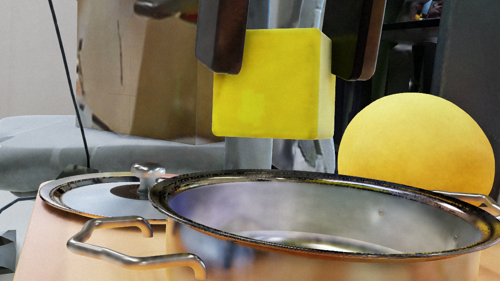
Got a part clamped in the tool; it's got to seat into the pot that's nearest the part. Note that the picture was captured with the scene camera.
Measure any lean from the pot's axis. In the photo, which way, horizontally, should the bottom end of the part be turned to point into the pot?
Left
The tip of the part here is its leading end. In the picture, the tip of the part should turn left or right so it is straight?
left
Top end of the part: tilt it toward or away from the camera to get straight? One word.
toward
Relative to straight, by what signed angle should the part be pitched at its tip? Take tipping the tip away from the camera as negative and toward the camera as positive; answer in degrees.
-5°
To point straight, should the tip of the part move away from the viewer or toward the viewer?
away
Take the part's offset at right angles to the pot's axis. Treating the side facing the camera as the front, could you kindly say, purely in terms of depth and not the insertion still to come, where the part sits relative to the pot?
In front of it
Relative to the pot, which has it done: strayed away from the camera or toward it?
toward
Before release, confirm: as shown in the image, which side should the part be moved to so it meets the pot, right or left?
Right
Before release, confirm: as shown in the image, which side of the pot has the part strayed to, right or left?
Left
